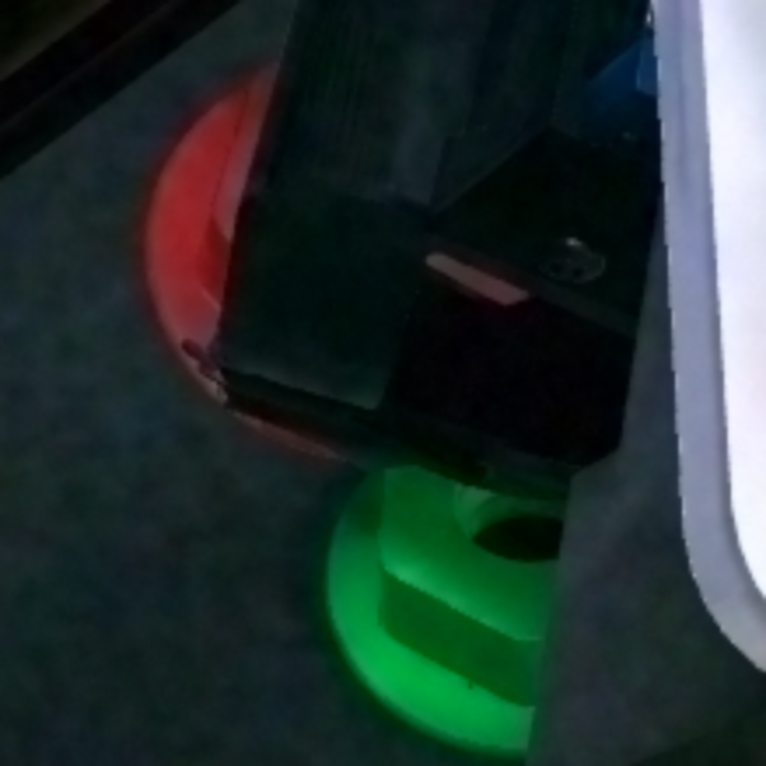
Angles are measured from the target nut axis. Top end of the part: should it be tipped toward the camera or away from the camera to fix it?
away

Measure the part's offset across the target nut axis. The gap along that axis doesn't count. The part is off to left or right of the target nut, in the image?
Left

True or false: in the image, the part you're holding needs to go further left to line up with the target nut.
False

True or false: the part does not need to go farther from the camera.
True

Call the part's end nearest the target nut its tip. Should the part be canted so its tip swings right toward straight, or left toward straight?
Right

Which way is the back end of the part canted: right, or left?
It's canted right.

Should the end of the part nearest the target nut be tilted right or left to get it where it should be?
right
